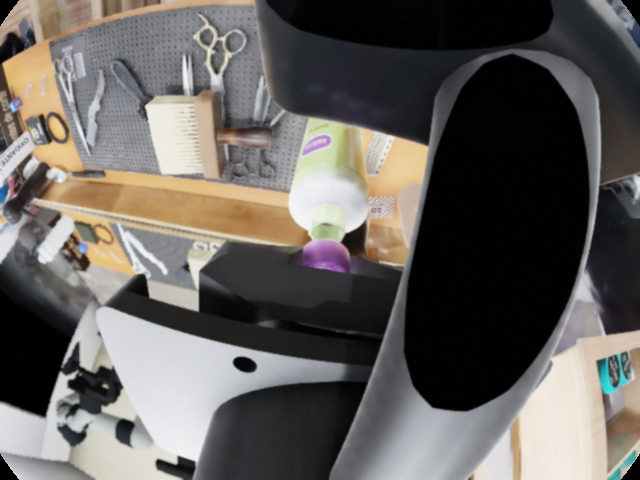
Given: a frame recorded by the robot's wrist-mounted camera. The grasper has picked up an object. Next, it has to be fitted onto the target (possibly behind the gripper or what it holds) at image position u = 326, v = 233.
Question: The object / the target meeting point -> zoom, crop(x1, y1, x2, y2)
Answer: crop(270, 190, 370, 290)
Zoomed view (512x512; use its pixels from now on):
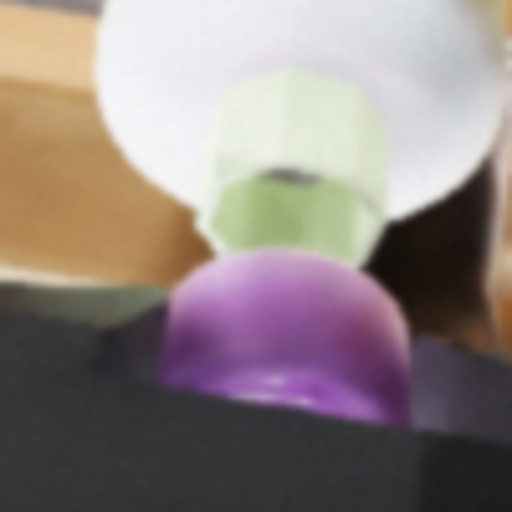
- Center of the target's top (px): [290, 224]
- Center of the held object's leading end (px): [281, 337]
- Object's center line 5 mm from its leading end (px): [279, 371]
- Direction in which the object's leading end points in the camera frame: [0.06, -0.68, 0.73]
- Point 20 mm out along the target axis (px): [280, 365]
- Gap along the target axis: 16 mm
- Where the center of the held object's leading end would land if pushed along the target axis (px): [290, 227]
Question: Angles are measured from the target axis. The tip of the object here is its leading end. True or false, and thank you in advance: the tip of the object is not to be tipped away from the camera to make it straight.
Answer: True
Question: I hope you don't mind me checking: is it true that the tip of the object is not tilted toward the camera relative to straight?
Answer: Yes
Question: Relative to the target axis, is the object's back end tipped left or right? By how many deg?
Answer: 0 deg
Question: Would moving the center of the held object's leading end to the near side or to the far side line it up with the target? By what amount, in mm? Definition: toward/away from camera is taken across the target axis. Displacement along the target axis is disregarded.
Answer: 0 mm
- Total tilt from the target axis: 7 deg
